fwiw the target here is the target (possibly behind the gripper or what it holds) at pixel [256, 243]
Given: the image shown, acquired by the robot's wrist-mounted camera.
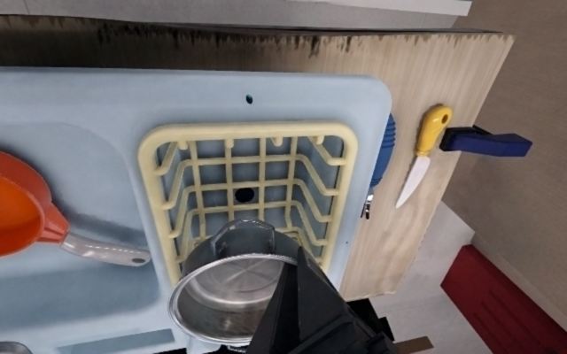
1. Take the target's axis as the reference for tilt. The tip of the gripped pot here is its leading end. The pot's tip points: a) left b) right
b
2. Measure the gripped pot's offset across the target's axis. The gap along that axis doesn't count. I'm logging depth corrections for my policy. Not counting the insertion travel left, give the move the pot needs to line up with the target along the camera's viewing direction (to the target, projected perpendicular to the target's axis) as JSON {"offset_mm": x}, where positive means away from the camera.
{"offset_mm": -15.9}
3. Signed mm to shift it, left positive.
-10.0 mm
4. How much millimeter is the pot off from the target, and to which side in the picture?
10.0 mm to the left
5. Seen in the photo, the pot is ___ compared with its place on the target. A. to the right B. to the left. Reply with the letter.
B
